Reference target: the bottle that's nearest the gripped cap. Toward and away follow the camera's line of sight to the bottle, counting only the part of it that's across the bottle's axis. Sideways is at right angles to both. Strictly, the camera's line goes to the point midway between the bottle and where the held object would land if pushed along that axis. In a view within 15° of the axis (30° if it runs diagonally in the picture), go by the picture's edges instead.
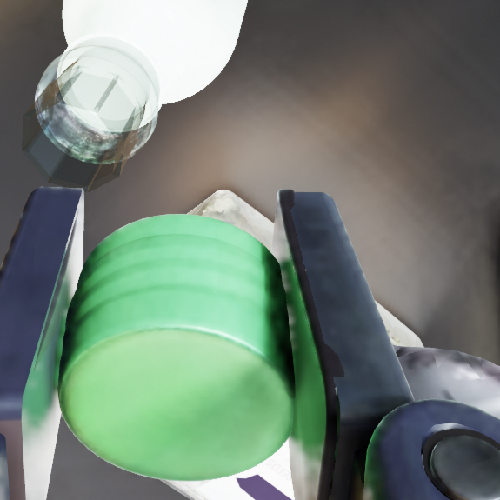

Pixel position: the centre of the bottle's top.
(72, 146)

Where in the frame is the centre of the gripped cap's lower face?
(183, 291)

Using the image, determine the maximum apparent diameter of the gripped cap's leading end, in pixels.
209 px

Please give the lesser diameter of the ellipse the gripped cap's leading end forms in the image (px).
153 px

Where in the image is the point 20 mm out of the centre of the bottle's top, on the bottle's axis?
(34, 208)

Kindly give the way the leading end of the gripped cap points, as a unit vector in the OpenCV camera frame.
[0.06, -0.50, 0.86]

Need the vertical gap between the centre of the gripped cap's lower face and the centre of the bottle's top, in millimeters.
43 mm

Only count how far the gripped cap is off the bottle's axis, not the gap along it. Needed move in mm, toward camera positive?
-18 mm

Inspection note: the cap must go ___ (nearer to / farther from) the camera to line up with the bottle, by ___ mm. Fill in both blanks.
Farther from, 18 mm

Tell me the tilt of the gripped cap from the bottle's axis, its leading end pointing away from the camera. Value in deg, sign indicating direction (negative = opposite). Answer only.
+2.8

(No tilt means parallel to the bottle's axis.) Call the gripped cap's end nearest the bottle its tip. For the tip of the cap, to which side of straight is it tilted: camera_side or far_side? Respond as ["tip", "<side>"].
["tip", "far_side"]

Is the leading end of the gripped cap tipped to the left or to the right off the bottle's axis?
Left

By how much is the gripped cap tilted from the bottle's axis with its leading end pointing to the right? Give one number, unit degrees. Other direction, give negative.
-6.9
